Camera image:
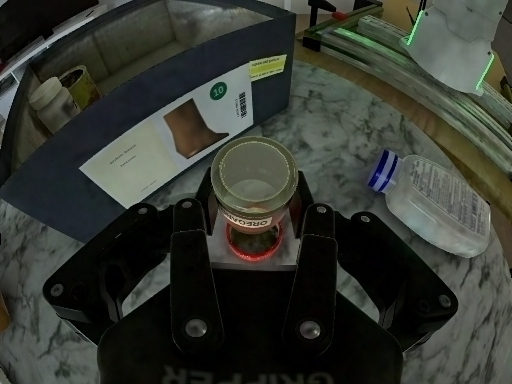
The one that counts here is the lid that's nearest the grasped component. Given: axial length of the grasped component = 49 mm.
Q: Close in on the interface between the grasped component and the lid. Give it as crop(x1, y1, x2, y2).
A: crop(180, 150, 340, 310)
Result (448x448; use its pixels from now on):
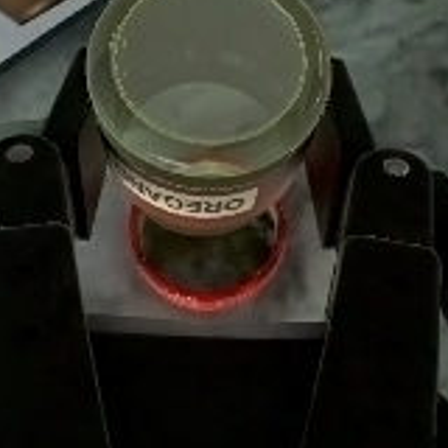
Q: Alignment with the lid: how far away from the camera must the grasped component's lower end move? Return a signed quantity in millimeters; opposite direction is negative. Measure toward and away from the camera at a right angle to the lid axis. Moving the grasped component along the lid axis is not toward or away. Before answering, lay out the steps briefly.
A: Bottom at [202, 155], lid at [207, 223]
Gap along the axis ≈ 28.0 mm
Pushed straight in, it lands at [207, 197]
Its miss has a component of 26.0 px away from the camera
Scale that way ≈ 3.37 px/mm
Offset = 26.0 / 3.37 = 7.7 mm
Final answer: -7.7
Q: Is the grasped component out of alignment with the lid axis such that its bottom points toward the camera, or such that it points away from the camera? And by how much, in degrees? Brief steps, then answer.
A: If it were straight, the grasped component would be seen about 25° from end-on
It's seen about 22° from end-on
Its upper end leans 25 - 22 = 3° toward the camera, so its bottom points away from the camera
Final answer: 3° away
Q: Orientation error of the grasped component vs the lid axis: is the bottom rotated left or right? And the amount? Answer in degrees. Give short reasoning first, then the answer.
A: Bottom at [202, 155]
30 mm back along its center line: [205, 100]
If it were straight, that would be at [194, 93]
The difference has a component of 10.1 px right
At about 5.0 px/mm, that's 10.1 / 5.0 = 2.0 mm
Its upper end leans asin(2.0 / 30) = 4° that way, so its bottom points left
Final answer: 4° left
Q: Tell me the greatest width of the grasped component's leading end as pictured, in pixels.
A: 166
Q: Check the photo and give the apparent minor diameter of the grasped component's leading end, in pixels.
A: 153
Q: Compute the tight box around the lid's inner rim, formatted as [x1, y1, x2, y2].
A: [135, 158, 279, 293]
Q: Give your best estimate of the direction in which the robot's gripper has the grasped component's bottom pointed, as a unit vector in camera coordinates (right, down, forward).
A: [-0.04, 0.42, 0.91]
